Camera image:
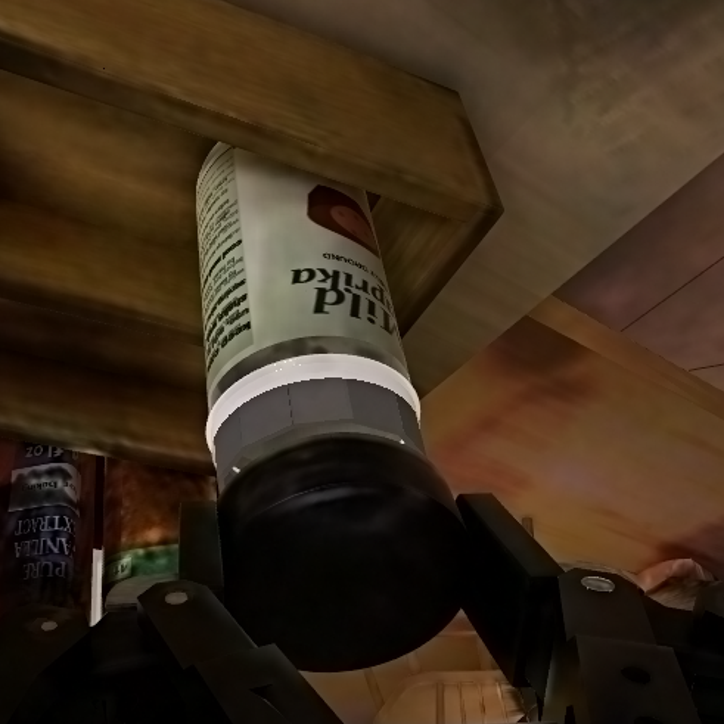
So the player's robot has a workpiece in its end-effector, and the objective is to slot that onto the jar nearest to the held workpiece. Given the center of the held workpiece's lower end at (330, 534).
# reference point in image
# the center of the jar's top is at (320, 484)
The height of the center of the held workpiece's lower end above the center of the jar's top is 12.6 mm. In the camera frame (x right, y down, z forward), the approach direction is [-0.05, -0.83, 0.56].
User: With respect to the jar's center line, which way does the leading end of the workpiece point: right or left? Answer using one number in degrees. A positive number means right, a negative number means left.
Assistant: -3
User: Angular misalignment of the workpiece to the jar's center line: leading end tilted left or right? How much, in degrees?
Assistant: left, 3°
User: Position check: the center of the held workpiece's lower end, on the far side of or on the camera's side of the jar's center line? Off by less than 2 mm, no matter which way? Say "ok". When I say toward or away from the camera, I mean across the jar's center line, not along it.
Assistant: ok
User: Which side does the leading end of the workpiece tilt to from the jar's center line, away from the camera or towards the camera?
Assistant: away
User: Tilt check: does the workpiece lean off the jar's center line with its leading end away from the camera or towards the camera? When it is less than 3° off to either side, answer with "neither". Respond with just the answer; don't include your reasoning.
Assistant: away
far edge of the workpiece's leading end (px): (345, 618)
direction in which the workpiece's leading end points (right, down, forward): [-0.04, -0.61, 0.79]
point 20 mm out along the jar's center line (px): (333, 565)
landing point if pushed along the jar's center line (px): (322, 484)
